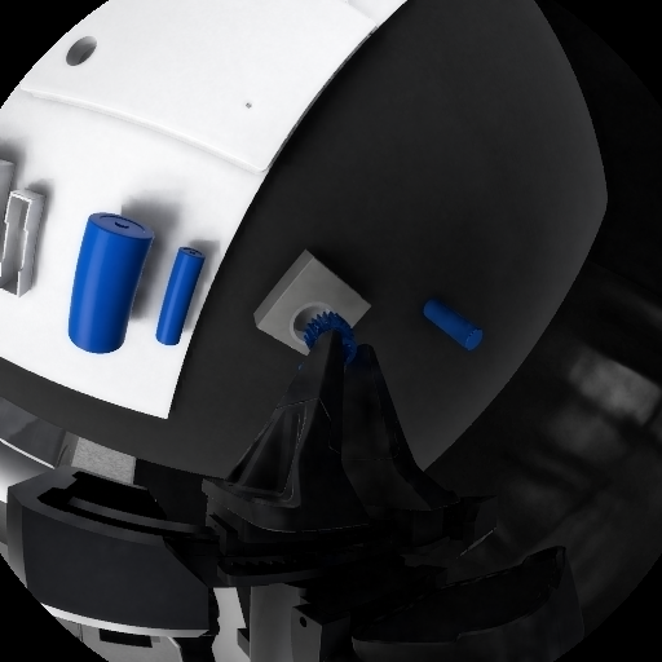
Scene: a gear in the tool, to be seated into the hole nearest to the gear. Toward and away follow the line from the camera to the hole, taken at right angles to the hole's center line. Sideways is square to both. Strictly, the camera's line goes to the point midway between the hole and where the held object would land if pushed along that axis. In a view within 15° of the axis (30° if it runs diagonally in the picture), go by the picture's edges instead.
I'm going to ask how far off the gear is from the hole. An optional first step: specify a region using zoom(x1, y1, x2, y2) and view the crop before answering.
zoom(230, 240, 360, 370)
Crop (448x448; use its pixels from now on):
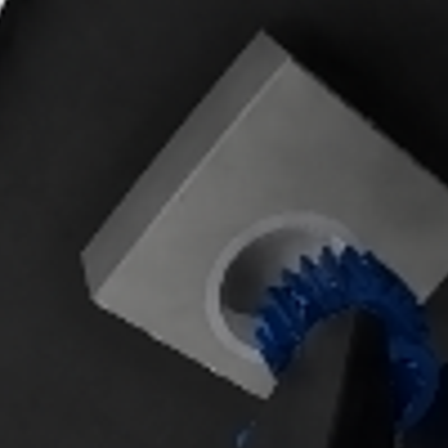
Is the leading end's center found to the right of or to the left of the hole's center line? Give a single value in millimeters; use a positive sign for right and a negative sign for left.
3.0
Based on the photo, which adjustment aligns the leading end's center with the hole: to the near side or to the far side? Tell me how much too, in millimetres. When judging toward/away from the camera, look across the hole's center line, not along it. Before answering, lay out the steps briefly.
Leading end at (328, 316), hole at (289, 291)
Gap along the axis ≈ 19.4 mm
Pushed straight in, it lands at (289, 256)
Its miss has a component of 29.1 px to the near side
Scale that way ≈ 5.25 px/mm
Offset = 29.1 / 5.25 = 5.5 mm
=> far side, 5.5 mm
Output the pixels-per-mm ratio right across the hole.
6.2
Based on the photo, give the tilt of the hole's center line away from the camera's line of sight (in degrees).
33°
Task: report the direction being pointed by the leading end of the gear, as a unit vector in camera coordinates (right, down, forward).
[-0.37, -0.46, 0.81]
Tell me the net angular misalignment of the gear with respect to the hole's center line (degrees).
2°
